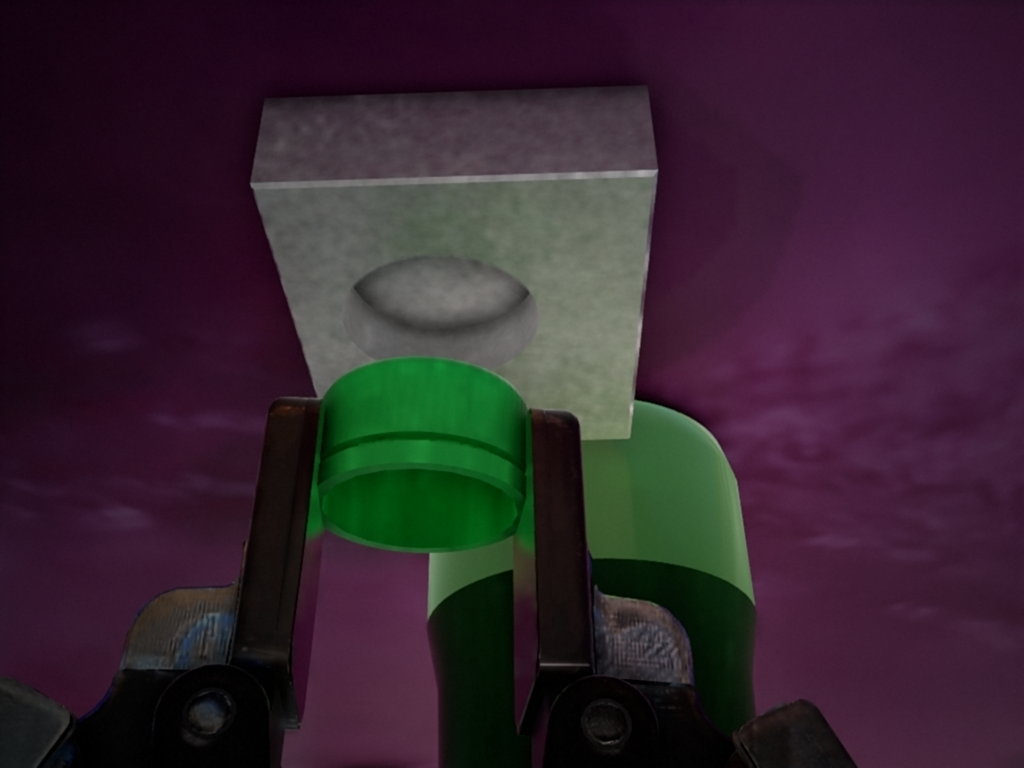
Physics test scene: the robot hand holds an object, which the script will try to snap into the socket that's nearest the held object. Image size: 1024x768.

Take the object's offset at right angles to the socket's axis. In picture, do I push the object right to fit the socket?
Yes
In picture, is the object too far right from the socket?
No
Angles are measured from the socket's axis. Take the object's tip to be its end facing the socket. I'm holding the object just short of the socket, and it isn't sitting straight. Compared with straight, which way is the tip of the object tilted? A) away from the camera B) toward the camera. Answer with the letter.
B
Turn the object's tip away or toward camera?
away
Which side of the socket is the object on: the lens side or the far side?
the lens side
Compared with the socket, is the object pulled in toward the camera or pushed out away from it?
Pulled in
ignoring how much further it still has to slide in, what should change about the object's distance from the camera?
make it farther
